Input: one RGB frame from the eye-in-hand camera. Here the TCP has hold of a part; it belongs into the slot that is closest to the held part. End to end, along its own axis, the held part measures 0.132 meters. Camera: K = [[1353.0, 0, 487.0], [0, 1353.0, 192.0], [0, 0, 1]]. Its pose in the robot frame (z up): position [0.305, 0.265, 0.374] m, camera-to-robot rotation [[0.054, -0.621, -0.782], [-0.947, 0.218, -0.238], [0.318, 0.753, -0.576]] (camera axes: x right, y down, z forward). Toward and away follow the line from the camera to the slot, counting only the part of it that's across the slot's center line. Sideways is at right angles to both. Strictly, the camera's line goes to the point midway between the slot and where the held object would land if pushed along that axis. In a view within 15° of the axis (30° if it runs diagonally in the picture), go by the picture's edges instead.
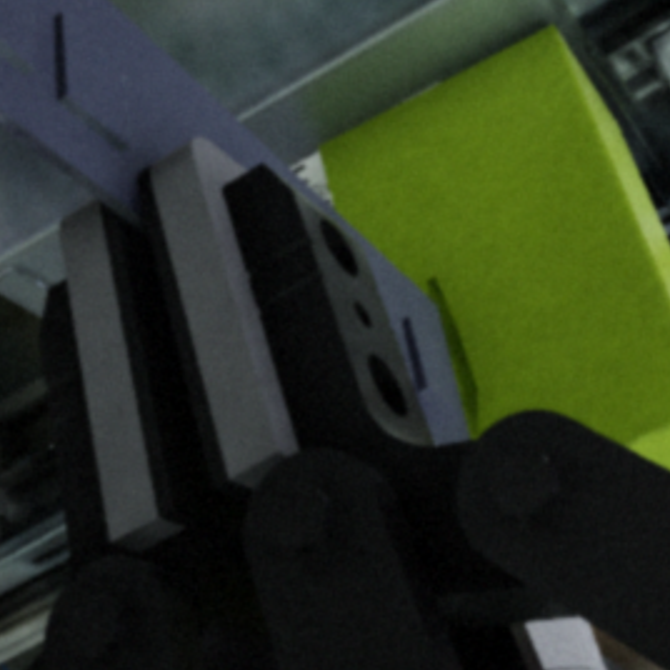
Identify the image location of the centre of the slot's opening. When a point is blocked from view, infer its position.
[452, 354]
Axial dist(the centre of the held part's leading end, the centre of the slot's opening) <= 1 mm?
No
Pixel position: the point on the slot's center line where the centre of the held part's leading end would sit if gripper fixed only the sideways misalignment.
[397, 306]
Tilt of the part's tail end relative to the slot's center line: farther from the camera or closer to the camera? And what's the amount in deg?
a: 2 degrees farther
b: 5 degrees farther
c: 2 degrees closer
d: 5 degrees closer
b
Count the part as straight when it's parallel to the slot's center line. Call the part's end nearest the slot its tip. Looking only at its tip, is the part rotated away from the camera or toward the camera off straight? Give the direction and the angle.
Toward the camera, 5°
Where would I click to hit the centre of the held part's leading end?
[454, 389]
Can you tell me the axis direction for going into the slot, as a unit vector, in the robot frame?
[-0.89, -0.46, 0.00]
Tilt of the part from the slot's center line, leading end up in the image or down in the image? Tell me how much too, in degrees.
Down, 1 degree
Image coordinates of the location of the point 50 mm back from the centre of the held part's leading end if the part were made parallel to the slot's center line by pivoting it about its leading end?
[276, 244]
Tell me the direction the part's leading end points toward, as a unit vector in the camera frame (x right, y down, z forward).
[0.43, 0.50, 0.75]
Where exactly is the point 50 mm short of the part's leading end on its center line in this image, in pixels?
[261, 223]
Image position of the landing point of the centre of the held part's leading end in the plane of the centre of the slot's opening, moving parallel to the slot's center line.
[508, 432]
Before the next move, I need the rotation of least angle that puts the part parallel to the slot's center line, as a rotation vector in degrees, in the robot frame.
[2, -4, -1]
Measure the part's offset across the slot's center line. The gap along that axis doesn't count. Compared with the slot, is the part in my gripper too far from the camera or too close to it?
It's too close to the camera.
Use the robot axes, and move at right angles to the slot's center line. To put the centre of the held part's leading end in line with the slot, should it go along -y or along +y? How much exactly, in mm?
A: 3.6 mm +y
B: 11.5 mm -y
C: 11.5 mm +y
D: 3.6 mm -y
A
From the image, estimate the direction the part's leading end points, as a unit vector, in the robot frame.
[-0.87, -0.48, 0.08]
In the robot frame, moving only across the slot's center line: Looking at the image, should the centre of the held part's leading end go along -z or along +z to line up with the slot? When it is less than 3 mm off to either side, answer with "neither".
-z
